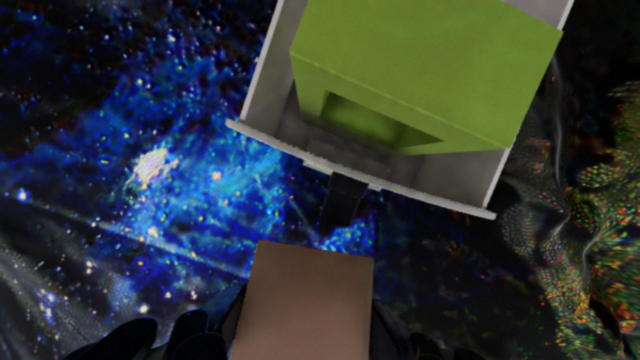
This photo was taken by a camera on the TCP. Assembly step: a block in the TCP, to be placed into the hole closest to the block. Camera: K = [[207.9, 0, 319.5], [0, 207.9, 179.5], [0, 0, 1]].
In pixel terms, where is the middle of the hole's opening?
(368, 127)

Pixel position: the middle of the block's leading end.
(312, 249)

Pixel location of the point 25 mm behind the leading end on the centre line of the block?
(305, 294)

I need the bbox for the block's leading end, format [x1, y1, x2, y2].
[258, 238, 374, 257]

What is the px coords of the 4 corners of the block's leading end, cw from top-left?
(258, 238), (374, 257), (346, 256), (271, 244)

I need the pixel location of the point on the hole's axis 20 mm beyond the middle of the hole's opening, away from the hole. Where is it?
(355, 158)

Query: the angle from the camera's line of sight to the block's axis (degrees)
88.2

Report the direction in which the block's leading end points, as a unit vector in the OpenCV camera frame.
[0.15, -0.93, 0.35]

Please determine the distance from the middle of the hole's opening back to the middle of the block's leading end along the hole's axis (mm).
83

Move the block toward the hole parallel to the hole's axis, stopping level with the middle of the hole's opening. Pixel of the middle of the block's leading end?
(363, 125)

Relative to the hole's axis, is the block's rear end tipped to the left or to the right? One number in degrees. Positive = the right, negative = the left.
14.3

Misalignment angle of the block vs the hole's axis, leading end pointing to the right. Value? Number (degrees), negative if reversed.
-14.3

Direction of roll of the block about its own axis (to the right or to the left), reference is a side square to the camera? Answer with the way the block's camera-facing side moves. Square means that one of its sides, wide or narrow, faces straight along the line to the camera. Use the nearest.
Right

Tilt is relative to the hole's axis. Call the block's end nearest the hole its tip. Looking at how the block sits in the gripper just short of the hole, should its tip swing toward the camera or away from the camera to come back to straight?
Its tip should swing 23.3° toward the camera.

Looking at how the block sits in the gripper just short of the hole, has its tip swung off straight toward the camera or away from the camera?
Its tip has swung 23.3° away from the camera.

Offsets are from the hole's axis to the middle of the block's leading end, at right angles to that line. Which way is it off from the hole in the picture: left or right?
Left

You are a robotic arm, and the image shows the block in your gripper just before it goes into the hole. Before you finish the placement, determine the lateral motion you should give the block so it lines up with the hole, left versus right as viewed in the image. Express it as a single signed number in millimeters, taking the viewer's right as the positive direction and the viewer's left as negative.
+3 mm

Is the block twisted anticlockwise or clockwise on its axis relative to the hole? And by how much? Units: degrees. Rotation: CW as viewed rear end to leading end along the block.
2.9° anticlockwise

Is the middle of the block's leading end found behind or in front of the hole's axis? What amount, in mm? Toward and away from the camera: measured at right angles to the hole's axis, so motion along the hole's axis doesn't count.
Can't tell exactly from this view: probably between 5 mm in front and 5 mm behind. I'd look again from closer, or from another side.

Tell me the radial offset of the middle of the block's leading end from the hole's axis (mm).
3
